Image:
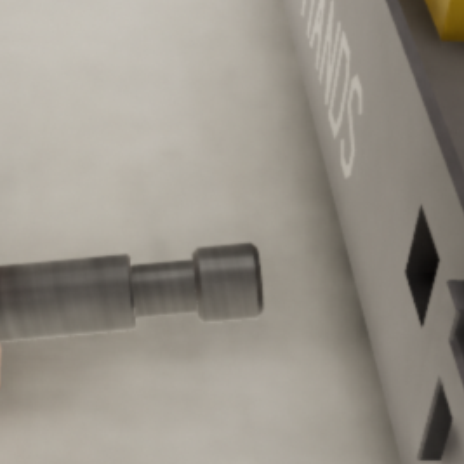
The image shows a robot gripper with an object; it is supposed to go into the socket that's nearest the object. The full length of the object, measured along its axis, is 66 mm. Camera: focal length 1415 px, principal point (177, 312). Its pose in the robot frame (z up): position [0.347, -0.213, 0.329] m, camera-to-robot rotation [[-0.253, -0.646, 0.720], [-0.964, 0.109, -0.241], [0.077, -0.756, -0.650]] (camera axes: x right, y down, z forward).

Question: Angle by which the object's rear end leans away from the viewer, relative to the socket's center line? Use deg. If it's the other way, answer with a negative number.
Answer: 5
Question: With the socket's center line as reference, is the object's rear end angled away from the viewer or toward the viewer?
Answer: away
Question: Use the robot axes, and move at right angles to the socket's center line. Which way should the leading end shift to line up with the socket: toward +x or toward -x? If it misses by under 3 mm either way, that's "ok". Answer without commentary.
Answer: ok
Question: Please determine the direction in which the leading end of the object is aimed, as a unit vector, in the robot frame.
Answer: [-0.19, -0.97, 0.14]
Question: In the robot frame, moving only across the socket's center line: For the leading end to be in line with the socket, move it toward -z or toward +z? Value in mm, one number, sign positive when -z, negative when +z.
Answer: -1.5
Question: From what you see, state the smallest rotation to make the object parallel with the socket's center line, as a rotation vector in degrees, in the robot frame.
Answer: [7, -1, 0]
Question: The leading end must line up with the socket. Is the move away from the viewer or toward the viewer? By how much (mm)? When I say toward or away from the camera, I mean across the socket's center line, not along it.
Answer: toward, 0.5 mm
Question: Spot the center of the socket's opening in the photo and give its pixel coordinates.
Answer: (422, 266)
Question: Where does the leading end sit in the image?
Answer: (259, 280)
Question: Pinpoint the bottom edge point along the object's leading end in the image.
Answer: (263, 318)
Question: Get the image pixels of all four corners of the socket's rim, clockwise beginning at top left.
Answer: (421, 203), (439, 259), (423, 329), (405, 272)
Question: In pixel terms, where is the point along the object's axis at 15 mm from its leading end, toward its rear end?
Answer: (116, 293)
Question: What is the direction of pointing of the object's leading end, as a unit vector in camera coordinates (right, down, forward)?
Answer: [1.00, -0.09, 0.00]
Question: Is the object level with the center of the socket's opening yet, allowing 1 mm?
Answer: no
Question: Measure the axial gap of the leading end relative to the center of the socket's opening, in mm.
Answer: 17.1 mm
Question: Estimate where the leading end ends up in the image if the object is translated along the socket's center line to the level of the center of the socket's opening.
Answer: (420, 280)
